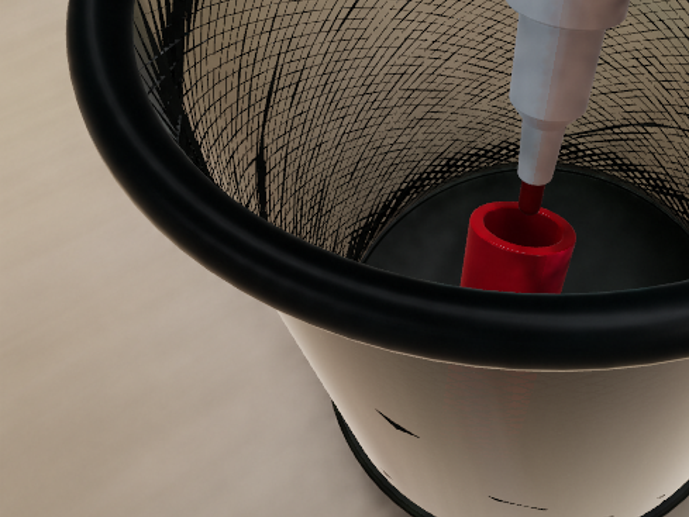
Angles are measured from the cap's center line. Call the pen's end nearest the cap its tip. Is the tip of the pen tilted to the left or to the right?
The tip is tilted to the right.
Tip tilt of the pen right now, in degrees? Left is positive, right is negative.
-1.7°
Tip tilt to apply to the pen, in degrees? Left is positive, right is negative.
+1.7°
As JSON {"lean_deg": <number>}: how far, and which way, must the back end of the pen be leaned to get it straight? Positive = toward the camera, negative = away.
{"lean_deg": -11.8}
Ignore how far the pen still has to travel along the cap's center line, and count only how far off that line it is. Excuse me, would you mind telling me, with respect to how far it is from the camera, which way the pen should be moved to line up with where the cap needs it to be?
Nearer the camera
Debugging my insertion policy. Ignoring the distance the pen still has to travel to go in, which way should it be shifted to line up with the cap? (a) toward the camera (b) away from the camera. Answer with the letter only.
a
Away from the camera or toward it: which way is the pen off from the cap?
away
